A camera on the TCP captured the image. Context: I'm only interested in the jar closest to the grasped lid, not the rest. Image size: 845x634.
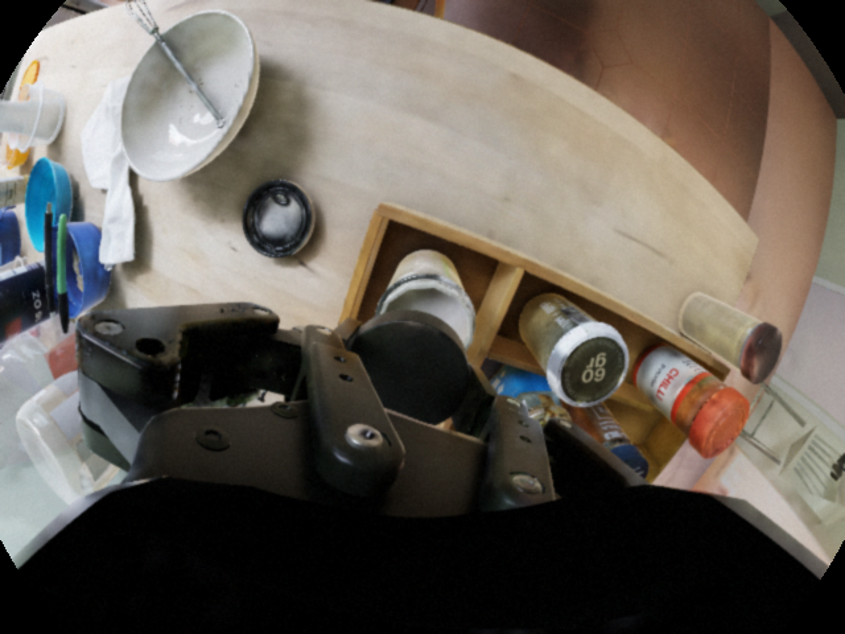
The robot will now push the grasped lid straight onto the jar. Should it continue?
Not yet. Move the grasped lid 6.5 mm right and 9.5 mm toward the camera. Then slide it straight on.

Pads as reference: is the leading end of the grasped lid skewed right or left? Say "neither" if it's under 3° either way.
neither

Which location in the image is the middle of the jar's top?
(424, 332)

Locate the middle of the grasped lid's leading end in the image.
(407, 366)

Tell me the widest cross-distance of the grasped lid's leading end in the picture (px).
120 px

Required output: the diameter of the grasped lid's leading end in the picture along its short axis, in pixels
105 px

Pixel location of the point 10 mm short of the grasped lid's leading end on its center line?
(405, 379)

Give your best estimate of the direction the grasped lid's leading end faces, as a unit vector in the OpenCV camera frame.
[0.02, -0.34, 0.94]

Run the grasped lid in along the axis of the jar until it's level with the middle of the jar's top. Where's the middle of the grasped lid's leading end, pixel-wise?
(409, 350)
